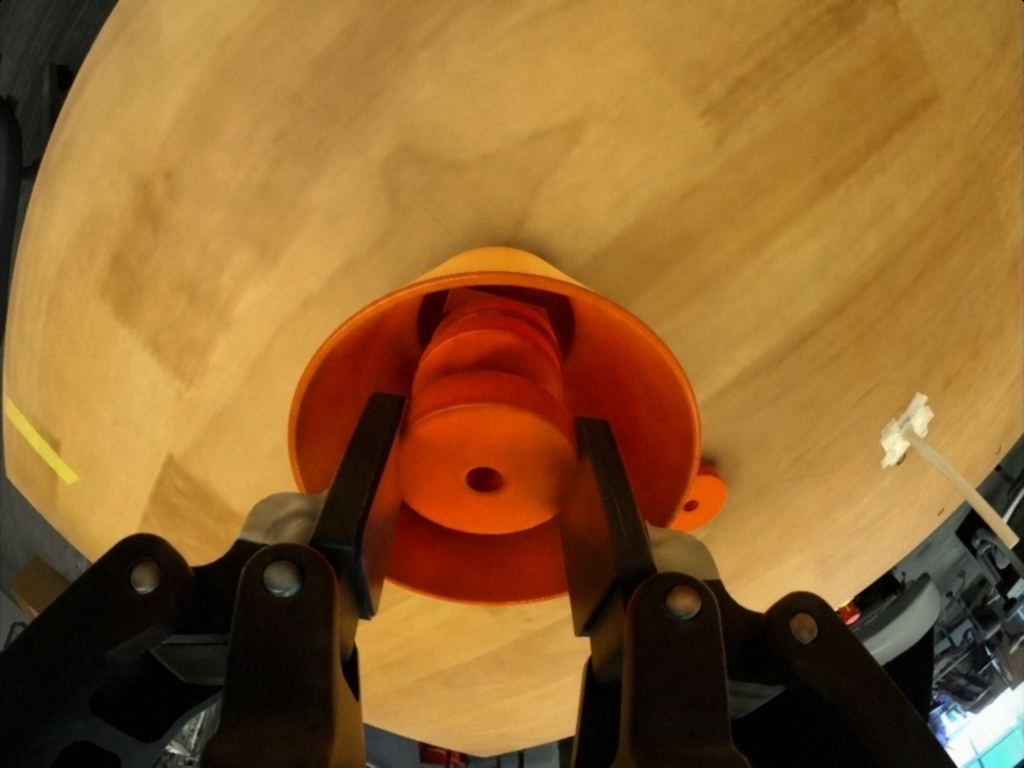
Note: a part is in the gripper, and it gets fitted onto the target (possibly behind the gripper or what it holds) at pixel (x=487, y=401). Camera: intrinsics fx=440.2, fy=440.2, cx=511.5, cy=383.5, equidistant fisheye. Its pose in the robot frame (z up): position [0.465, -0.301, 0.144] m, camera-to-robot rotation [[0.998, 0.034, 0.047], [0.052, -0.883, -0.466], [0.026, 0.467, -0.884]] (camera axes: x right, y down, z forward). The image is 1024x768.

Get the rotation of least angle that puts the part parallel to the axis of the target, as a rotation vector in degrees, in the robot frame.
[-8, 1, 0]
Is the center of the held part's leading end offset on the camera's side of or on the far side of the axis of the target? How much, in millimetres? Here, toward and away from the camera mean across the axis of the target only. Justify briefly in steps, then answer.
Leading end at (486, 443), target at (487, 401)
Gap along the axis ≈ 17.4 mm
Pushed straight on, it lands at (487, 400)
Its miss has a component of 0.2 px towards the camera
Scale that way ≈ 3.63 px/mm
Offset = 0.2 / 3.63 = 0.1 mm
Answer: 0.1 mm to the camera's side
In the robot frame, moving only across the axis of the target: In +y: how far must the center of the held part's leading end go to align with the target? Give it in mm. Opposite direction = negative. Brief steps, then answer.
Move right ≈ 0.0 mm, along [1.00, -0.01, 0.00]
Move away from the camera ≈ 0.1 mm, along [-0.01, -1.00, 0.00]
y: 0.0 × -0.01 + 0.1 × -1.0 = -0.1 mm
Answer: -0.1
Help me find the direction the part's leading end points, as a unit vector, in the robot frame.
[0.02, 0.14, -0.99]
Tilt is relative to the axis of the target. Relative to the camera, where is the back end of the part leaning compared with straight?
Away from the camera
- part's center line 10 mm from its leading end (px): (484, 480)
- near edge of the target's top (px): (491, 327)
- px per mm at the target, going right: 4.2
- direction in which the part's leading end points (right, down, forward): [0.00, -0.59, 0.81]
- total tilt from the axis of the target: 8 degrees
